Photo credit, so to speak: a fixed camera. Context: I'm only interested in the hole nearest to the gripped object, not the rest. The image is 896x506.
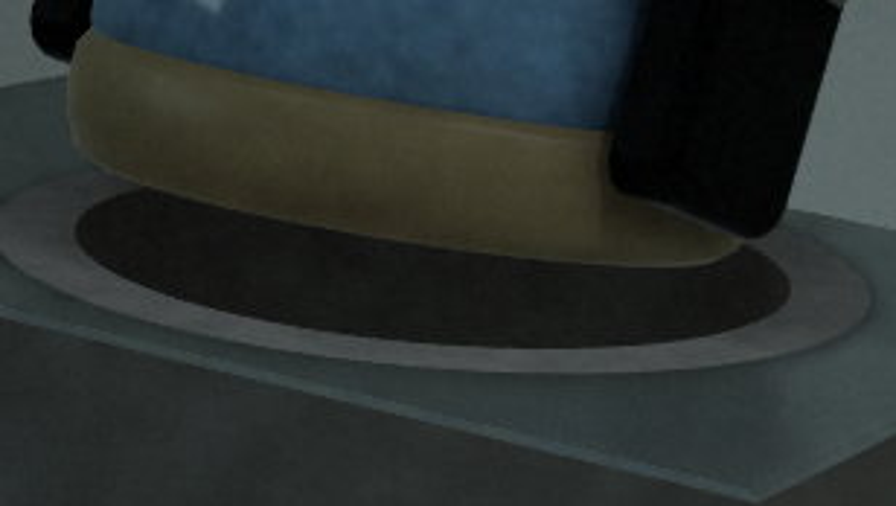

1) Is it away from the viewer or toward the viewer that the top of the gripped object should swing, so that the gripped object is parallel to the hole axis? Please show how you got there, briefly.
If it were straight, the gripped object would be seen about 77° from end-on
It's seen about 84° from end-on
Its top leans 84 - 77 = 7° away from the viewer, so its lower end points toward the viewer
Answer: Toward
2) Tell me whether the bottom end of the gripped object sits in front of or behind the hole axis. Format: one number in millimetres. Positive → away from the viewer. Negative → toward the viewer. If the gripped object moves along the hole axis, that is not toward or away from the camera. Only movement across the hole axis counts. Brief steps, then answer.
Lower end at (408, 202), hole at (436, 252)
Gap along the axis ≈ 4.0 mm
Pushed straight in, it lands at (405, 244)
Its miss has a component of 5.8 px away from the viewer
Scale that way ≈ 2.48 px/mm
Offset = 5.8 / 2.48 = 2.3 mm
Answer: 2.3
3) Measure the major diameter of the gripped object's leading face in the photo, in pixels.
673
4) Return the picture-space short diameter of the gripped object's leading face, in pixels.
76
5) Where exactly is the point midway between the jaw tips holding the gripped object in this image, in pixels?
(374, 198)
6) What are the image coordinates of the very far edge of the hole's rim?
(441, 177)
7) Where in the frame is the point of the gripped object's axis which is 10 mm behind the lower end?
(424, 97)
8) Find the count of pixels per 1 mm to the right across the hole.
10.8
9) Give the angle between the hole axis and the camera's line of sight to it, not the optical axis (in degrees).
77
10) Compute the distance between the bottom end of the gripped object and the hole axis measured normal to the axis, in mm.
3.8
